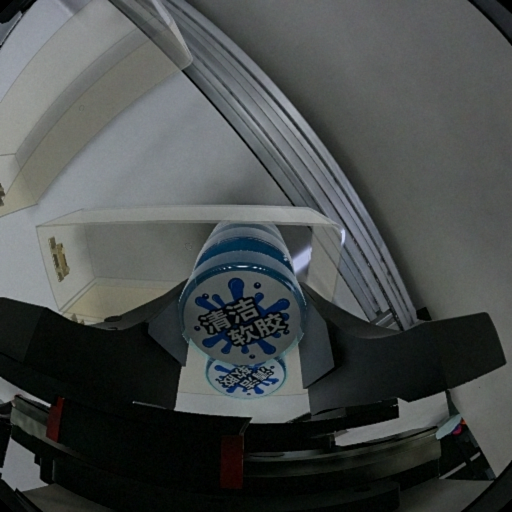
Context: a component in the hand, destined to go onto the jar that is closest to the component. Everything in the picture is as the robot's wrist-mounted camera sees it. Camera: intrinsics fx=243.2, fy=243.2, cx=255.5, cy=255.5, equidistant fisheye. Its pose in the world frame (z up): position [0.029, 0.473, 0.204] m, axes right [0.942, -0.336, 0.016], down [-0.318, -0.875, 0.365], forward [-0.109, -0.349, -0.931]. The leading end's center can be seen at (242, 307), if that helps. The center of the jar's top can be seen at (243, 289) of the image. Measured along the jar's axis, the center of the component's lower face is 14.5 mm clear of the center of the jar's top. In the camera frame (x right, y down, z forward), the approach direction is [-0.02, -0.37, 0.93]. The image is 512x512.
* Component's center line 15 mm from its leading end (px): (241, 323)
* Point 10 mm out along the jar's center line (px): (242, 298)
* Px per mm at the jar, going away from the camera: 1.5
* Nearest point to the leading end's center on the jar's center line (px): (242, 302)
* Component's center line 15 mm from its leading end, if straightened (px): (241, 323)
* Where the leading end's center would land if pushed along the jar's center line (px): (243, 293)

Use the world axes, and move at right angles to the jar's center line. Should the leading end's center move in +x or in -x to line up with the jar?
+x

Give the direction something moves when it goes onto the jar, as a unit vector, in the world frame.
[0.00, 0.00, -1.00]

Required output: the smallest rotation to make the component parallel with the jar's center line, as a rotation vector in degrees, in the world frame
[1, -1, 0]

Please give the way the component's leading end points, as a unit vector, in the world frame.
[-0.01, -0.01, -1.00]

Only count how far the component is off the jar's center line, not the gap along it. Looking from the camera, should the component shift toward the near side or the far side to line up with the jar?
Near side

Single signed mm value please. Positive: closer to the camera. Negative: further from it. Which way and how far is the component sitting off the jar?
-3.1

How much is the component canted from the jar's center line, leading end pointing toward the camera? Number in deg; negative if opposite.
-1
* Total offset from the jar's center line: 0.0031 m
